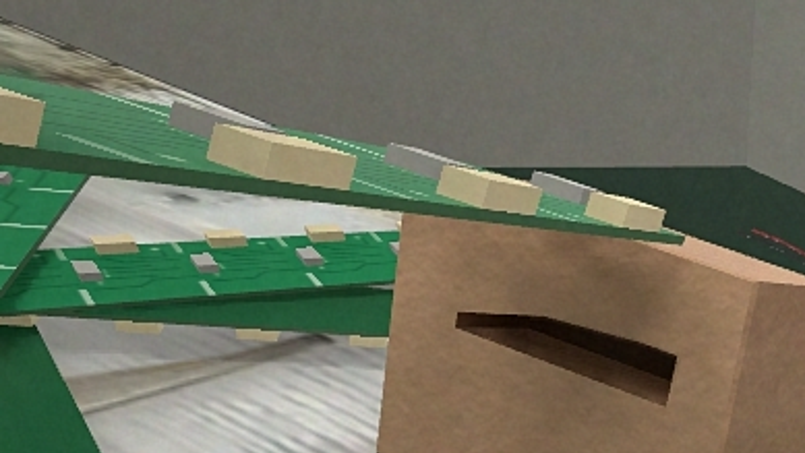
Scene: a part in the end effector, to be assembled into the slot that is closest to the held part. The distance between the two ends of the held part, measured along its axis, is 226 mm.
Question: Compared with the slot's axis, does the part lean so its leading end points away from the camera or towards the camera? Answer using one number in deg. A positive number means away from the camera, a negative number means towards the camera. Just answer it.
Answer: +5

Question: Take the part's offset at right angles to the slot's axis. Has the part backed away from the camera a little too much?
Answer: No

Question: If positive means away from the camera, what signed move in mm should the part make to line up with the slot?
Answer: +5.5 mm
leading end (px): x=575, y=195
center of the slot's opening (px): x=563, y=341
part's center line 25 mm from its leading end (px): x=426, y=169
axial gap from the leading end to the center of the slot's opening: 3.7 mm
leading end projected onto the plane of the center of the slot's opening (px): x=594, y=199
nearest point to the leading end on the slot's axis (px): x=543, y=341
